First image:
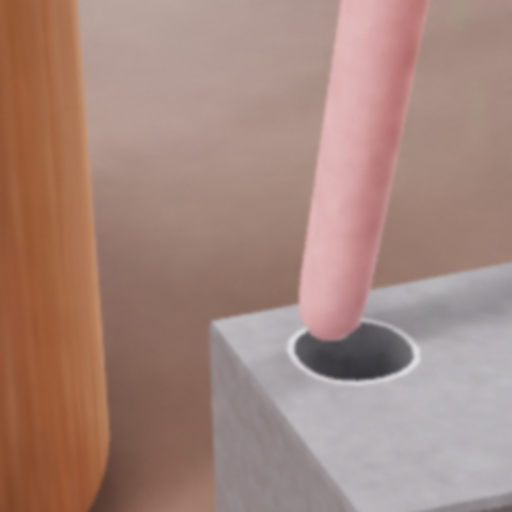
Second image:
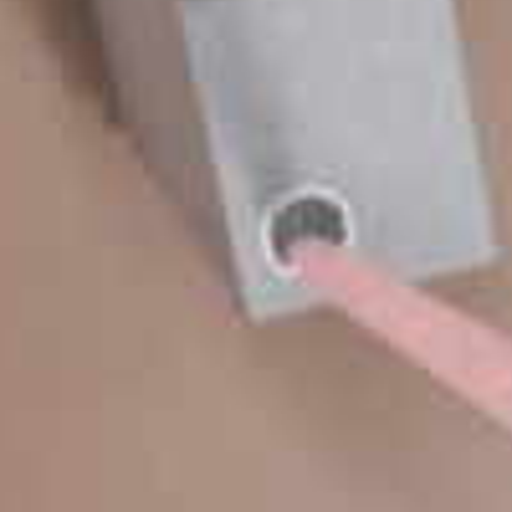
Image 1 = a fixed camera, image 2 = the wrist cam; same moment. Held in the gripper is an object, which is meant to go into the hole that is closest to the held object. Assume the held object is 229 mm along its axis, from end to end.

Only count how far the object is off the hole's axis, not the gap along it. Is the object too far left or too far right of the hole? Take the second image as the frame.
left

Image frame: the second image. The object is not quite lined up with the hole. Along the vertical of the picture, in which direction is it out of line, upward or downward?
Downward

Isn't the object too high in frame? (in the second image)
No

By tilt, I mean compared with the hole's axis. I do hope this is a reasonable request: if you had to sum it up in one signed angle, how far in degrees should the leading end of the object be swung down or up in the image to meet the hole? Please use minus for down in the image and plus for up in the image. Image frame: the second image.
+7°

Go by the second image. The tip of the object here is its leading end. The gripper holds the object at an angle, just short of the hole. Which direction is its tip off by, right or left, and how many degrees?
Left, 5 degrees
